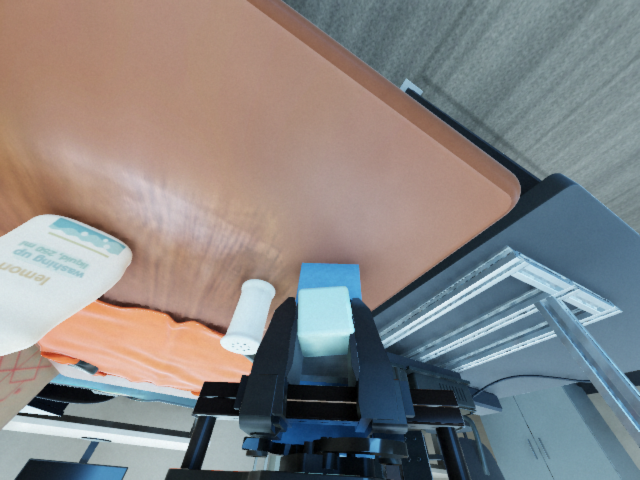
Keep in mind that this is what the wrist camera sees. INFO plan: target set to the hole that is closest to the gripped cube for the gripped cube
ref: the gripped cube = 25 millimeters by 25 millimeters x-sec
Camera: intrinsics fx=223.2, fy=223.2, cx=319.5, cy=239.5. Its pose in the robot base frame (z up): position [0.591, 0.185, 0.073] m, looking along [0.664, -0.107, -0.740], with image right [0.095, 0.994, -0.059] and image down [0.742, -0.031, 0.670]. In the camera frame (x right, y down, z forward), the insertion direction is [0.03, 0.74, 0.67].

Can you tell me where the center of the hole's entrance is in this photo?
[327, 346]

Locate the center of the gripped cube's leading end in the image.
[325, 332]

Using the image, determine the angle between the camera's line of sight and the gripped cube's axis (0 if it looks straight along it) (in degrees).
24

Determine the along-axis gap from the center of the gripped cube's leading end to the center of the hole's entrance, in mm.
7.7

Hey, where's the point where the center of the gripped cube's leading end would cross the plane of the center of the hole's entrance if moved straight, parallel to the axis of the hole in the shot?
[326, 338]

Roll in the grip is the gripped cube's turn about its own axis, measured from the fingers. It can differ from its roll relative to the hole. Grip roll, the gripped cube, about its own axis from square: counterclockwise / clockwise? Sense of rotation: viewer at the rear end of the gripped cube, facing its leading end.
Counterclockwise

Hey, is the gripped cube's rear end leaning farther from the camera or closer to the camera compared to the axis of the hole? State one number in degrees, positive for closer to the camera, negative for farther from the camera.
1

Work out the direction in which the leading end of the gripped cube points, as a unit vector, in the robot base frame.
[1.00, -0.05, -0.02]

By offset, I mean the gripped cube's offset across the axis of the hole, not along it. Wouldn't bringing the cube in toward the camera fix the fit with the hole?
Yes

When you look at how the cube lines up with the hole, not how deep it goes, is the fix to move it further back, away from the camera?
No

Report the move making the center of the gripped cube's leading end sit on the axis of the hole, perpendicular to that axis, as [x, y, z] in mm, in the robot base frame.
[0.1, 0.8, 4.5]

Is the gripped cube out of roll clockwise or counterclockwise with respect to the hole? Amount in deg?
7° counterclockwise

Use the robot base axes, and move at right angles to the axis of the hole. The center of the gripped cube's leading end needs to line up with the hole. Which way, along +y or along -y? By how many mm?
0.8 mm +y
